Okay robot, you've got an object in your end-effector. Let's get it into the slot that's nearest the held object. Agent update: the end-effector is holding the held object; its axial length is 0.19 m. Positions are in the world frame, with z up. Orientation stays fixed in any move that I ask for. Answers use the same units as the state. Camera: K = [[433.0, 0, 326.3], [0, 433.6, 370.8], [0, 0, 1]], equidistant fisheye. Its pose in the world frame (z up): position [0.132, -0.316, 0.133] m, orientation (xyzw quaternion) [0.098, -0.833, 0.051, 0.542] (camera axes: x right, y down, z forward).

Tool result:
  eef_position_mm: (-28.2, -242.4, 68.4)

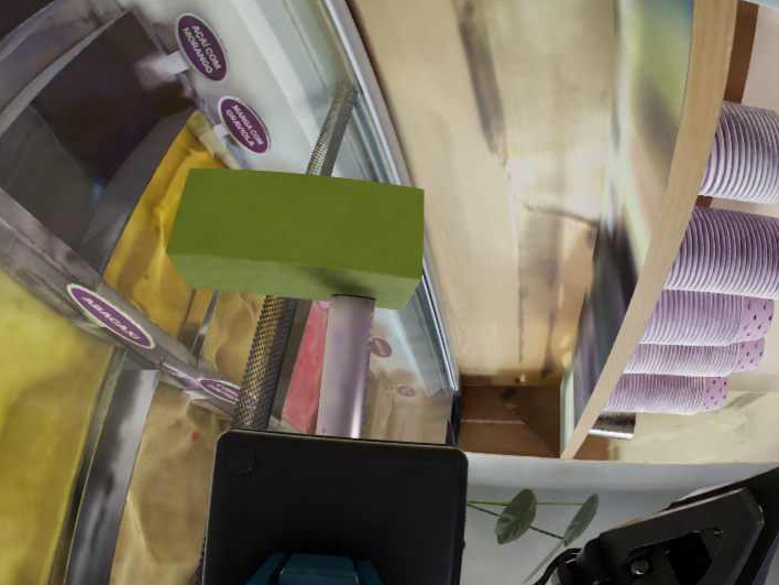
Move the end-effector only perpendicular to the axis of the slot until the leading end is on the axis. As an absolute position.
(-33.0, -242.4, 67.1)
